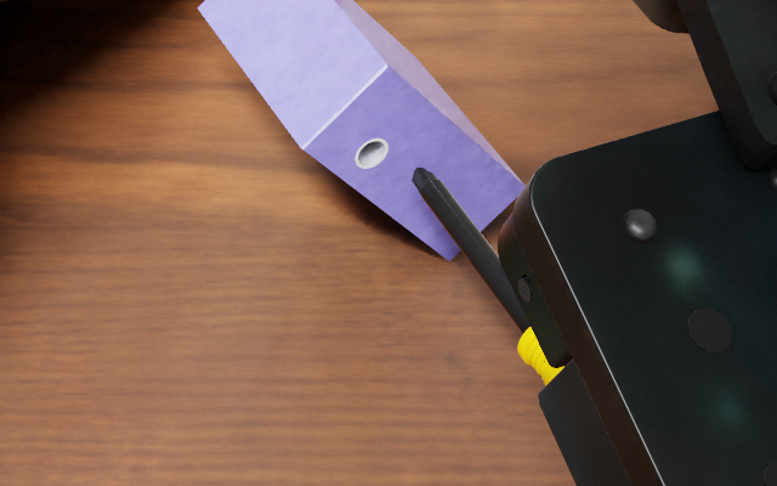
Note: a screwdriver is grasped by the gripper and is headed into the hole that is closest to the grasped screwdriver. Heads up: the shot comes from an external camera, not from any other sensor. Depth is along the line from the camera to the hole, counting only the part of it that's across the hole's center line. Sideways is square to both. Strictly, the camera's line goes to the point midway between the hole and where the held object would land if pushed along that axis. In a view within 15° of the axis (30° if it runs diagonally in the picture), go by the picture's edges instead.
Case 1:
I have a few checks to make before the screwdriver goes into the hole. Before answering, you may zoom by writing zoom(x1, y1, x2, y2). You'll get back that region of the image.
zoom(300, 50, 510, 260)
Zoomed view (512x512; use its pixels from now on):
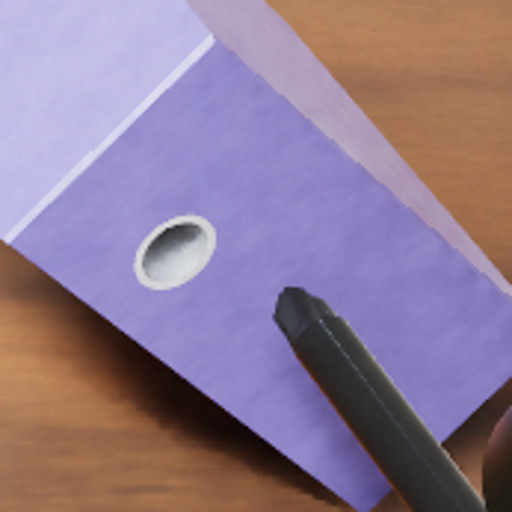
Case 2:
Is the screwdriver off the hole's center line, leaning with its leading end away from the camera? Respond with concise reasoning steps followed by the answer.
Leading end at (285, 291)
20 mm back along its center line: (408, 455)
If it were straight, that would be at (410, 447)
The difference has a component of 4.6 px away from the camera
At about 8.1 px/mm, that's 4.6 / 8.1 = 0.6 mm
Its back end leans asin(0.6 / 20) = 2° that way, so its leading end points toward the camera
=> No
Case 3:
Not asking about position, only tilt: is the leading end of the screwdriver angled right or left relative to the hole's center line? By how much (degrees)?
1° right
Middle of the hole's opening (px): (175, 252)
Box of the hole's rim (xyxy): [142, 222, 208, 282]
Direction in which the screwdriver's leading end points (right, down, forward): [-0.46, -0.65, 0.61]
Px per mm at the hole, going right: 12.5
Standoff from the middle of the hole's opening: 8.7 mm
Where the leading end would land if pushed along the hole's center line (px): (234, 227)
